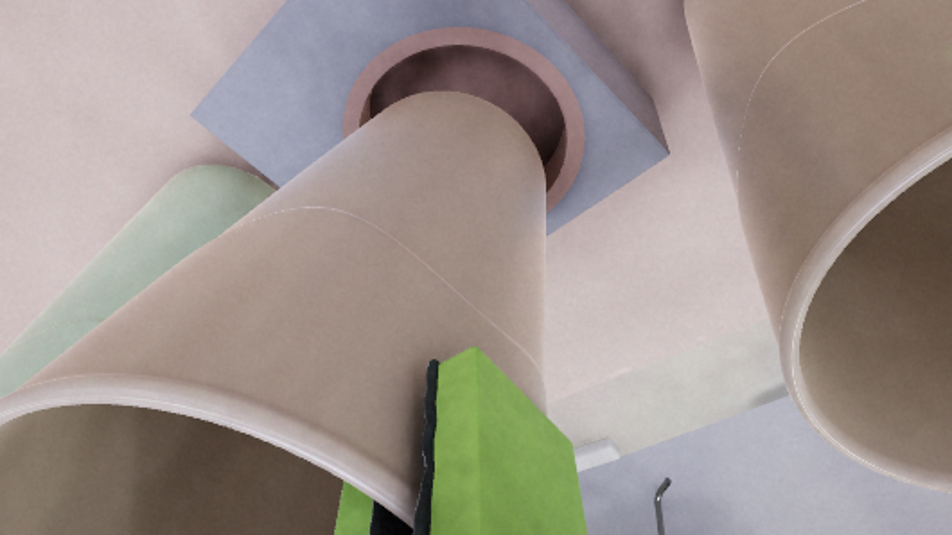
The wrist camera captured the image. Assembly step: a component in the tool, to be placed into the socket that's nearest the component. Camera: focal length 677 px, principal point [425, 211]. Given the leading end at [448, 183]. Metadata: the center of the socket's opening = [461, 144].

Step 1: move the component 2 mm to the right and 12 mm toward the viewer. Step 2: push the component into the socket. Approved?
Not yet. Tilt the component's rear end 7 degrees to the right and 8 degrees away from the viewer, pivoting on its leading end. Then make that move, and guide it straight in.
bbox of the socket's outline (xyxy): [359, 44, 566, 226]
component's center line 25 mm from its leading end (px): [432, 215]
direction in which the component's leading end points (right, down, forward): [0.23, -0.43, 0.87]
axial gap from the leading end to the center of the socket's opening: 7 mm
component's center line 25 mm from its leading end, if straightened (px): [440, 227]
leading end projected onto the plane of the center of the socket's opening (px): [450, 172]
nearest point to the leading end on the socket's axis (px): [459, 155]
